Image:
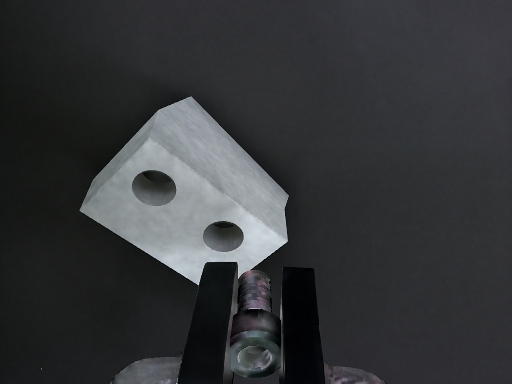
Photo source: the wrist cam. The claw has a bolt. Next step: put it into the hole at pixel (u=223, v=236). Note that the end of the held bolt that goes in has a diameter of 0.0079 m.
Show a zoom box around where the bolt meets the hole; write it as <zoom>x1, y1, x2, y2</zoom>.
<zoom>140, 114, 410, 384</zoom>
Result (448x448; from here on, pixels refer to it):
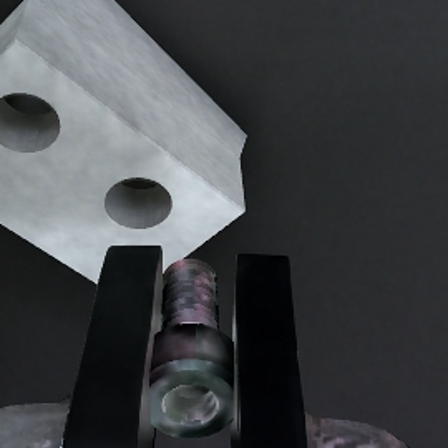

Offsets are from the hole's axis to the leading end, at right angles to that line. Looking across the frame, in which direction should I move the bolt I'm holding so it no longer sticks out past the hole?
To the left.

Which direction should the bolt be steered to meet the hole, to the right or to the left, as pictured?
It should be steered to the left.
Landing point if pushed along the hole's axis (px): (187, 184)

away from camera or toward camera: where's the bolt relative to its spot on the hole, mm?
toward camera, 4 mm

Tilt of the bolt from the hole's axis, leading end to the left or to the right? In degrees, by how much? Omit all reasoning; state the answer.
Right, 1 degree
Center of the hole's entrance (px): (138, 204)
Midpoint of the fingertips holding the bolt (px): (193, 303)
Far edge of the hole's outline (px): (138, 229)
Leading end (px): (189, 280)
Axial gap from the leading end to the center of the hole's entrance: 22 mm
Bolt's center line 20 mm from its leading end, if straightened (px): (192, 398)

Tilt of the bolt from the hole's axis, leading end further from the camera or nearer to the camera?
Further

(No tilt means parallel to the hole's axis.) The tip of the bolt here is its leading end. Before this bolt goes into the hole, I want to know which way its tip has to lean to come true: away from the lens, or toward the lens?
Toward the lens
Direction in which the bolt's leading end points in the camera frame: [-0.01, -0.46, 0.89]
